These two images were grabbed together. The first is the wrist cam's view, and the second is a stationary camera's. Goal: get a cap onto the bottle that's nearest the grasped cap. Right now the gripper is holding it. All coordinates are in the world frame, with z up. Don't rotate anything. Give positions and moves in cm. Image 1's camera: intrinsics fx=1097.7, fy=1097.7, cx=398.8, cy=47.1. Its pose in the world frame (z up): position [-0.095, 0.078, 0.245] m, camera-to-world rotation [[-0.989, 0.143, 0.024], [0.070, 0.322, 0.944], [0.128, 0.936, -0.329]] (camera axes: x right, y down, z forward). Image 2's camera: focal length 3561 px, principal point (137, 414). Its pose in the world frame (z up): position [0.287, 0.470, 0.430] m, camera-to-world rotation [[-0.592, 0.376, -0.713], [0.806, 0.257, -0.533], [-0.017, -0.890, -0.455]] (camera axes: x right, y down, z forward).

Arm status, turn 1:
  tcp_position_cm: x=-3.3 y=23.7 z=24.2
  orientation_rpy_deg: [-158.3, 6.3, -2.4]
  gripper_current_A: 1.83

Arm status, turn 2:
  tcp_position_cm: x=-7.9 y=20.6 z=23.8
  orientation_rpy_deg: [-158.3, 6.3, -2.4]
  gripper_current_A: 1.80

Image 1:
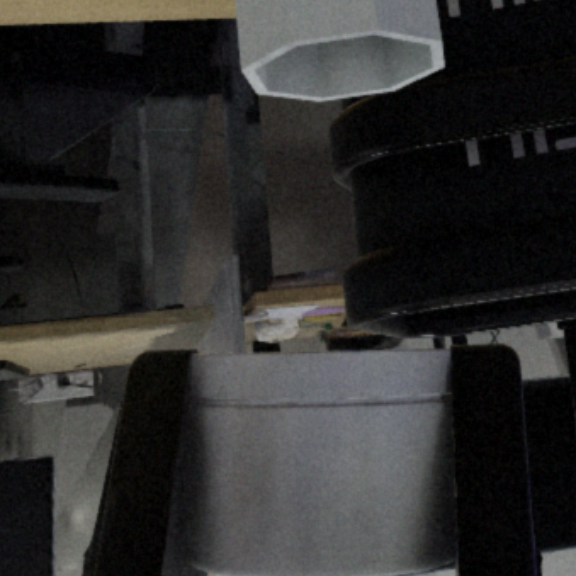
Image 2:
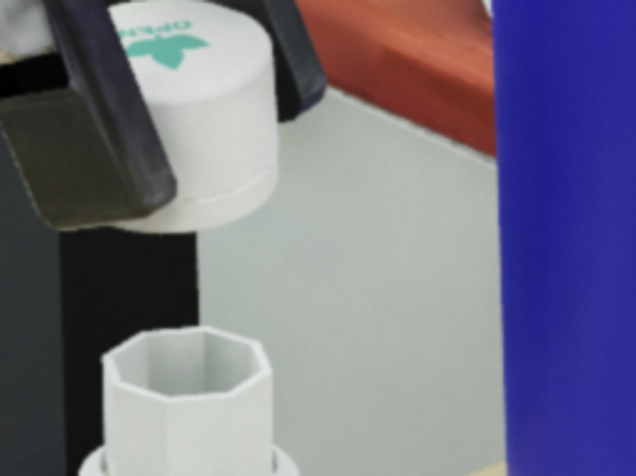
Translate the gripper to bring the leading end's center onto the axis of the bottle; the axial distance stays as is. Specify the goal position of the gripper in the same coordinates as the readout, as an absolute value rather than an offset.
x=-8.5 y=20.4 z=23.8
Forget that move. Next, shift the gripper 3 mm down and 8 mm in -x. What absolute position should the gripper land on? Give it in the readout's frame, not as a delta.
x=-8.7 y=20.6 z=23.5
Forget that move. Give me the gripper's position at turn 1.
x=-3.3 y=23.7 z=24.2
